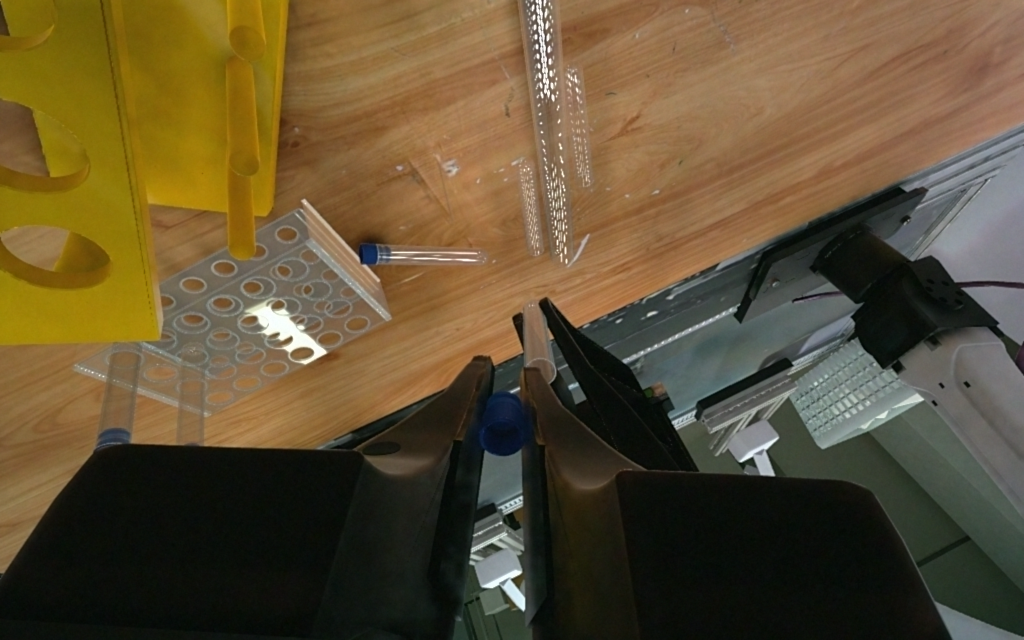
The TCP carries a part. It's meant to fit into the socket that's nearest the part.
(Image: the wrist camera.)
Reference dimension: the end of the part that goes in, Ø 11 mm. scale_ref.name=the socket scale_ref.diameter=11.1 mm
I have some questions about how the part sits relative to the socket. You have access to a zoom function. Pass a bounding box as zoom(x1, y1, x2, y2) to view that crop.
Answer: zoom(430, 320, 590, 480)
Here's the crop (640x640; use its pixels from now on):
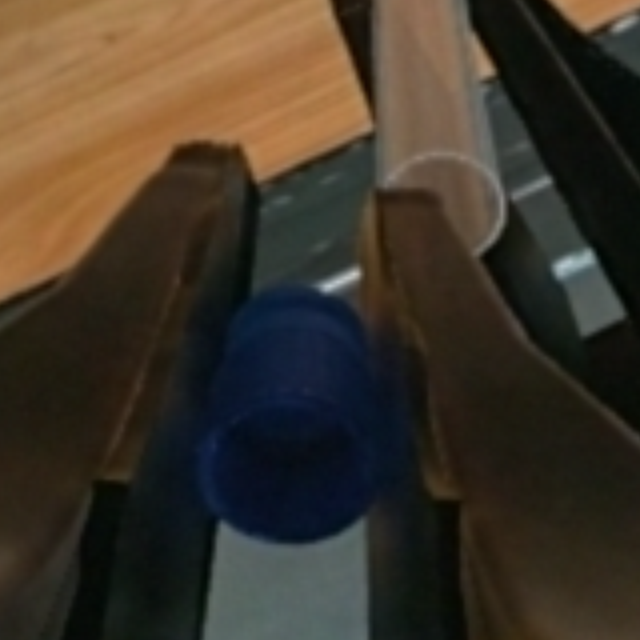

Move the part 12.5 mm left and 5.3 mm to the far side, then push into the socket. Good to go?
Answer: Not yet. That move goes the wrong way. Swing the part's rear end 2° to the near side, pivoting on its leading end. Move the part 12.5 mm right and 5.3 mm to the far side. Then guide it straight in.
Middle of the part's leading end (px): (298, 334)
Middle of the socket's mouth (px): (440, 209)
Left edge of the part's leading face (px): (227, 336)
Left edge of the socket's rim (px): (380, 211)
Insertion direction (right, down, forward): [0.01, -0.35, 0.94]
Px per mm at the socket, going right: 10.5
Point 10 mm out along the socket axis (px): (446, 261)
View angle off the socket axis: 28°

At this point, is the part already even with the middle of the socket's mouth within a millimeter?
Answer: No
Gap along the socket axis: 30.3 mm
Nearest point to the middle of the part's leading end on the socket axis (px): (459, 389)
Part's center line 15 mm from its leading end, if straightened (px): (292, 450)
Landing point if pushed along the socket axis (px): (307, 162)
